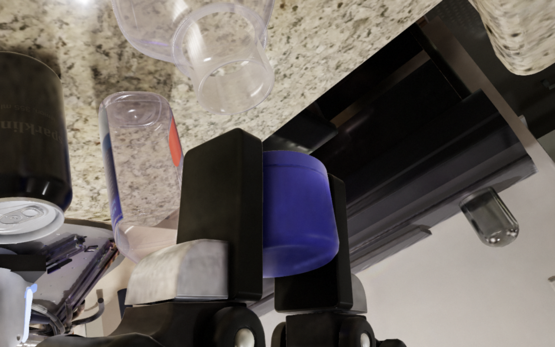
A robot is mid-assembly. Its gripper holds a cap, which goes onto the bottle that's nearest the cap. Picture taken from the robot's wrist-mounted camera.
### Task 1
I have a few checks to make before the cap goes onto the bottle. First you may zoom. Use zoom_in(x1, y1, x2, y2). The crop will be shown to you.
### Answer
zoom_in(90, 20, 390, 320)
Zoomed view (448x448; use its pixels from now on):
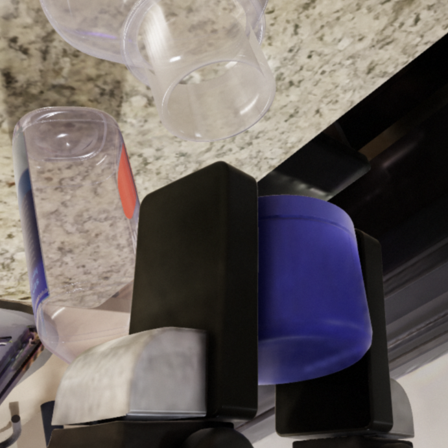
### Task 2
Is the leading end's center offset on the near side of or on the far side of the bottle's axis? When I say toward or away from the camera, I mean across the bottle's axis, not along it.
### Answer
far side
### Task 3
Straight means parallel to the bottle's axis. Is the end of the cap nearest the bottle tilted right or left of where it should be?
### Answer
right
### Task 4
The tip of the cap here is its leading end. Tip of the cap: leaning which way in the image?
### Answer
Right
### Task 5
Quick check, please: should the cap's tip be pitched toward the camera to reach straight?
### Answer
Yes
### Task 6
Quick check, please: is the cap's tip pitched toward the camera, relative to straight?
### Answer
No
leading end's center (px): (271, 239)
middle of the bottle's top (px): (218, 102)
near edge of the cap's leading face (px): (255, 196)
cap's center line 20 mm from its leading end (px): (283, 343)
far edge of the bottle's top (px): (231, 137)
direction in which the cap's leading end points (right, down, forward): [-0.11, -0.86, 0.49]
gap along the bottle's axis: 34 mm
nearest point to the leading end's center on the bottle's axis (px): (268, 236)
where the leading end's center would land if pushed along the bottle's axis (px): (221, 106)
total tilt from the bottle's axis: 12°
